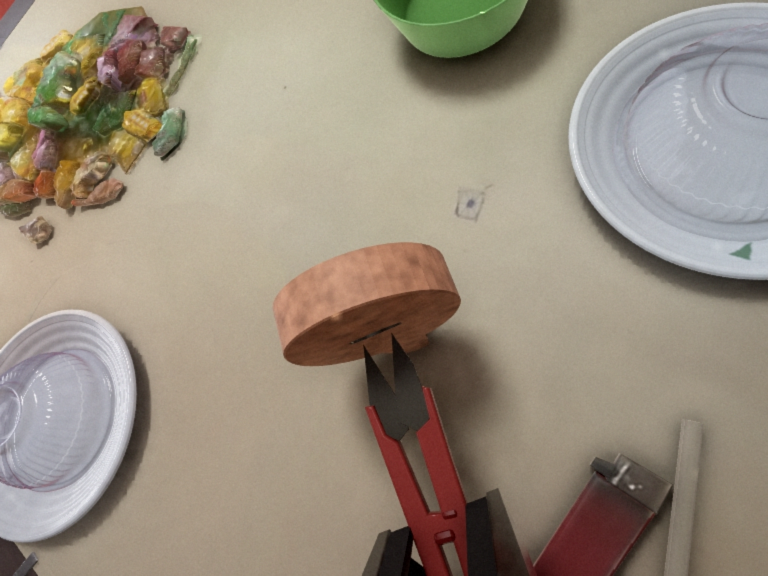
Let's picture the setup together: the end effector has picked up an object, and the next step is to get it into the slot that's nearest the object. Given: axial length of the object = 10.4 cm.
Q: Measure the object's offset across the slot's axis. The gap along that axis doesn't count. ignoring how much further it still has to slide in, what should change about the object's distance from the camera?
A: make it closer
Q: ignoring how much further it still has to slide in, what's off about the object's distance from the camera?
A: it's too far
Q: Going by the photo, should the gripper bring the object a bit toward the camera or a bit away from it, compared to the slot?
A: A bit toward the camera, 2.6 mm.
